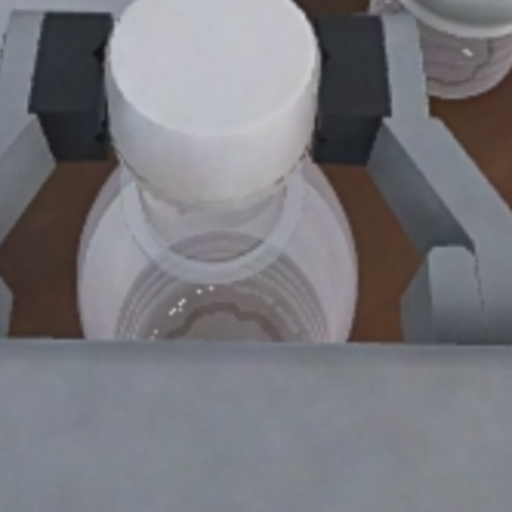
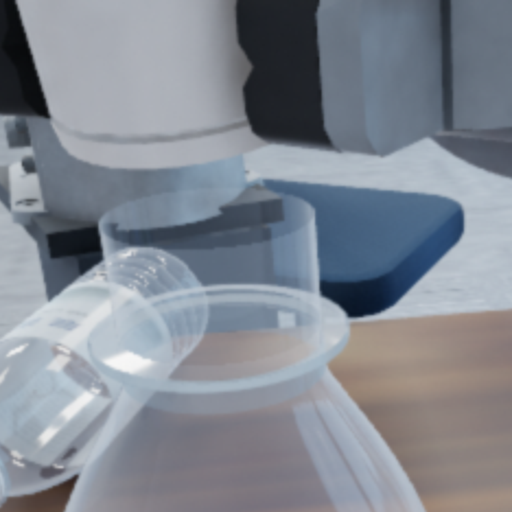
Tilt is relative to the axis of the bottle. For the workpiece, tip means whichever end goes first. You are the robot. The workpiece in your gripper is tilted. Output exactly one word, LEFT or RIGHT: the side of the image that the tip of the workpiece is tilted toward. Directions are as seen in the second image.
RIGHT

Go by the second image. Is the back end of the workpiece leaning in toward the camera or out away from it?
toward

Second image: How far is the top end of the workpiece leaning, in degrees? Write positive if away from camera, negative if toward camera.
-8°

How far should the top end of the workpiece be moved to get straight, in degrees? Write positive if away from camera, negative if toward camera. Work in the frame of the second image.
+8°
